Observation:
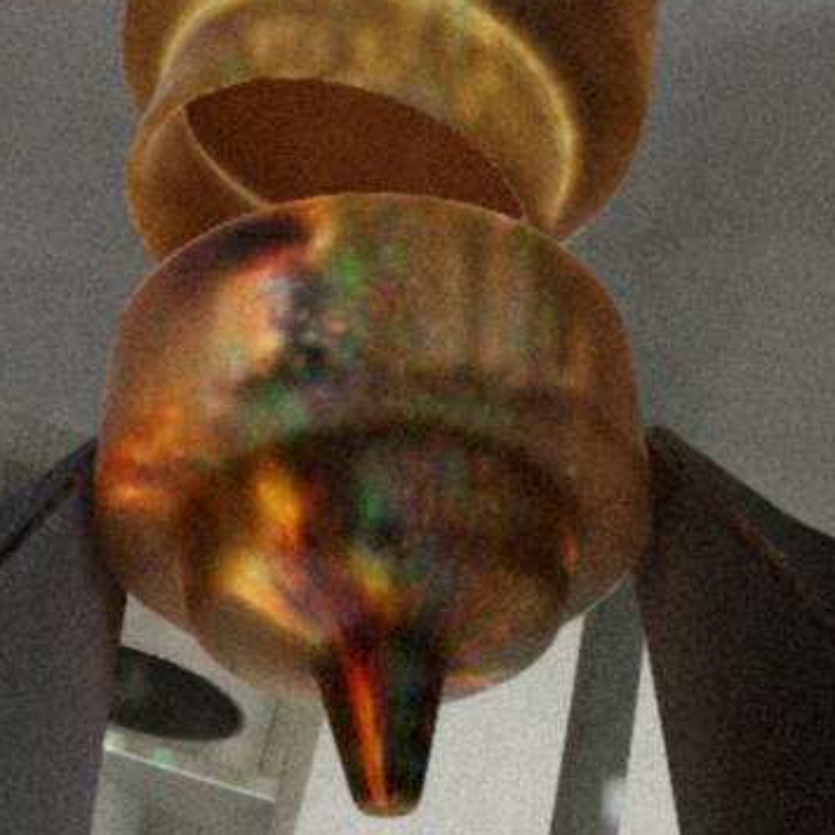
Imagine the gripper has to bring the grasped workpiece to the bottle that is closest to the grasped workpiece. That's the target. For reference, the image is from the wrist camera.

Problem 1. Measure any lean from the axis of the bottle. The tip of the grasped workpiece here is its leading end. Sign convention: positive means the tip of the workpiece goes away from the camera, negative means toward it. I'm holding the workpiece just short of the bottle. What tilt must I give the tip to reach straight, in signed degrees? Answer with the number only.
-6.5

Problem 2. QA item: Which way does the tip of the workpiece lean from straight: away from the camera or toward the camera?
The tip leans 6.5° away from the camera.

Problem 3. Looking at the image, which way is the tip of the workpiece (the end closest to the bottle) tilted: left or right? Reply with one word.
left

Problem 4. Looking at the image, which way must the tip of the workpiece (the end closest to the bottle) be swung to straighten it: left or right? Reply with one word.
right

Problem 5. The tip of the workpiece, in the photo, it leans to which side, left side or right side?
left

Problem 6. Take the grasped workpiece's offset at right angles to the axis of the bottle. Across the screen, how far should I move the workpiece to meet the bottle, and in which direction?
9.1 mm to the left

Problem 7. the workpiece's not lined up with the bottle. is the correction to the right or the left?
to the left

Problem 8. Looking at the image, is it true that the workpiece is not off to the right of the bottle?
No
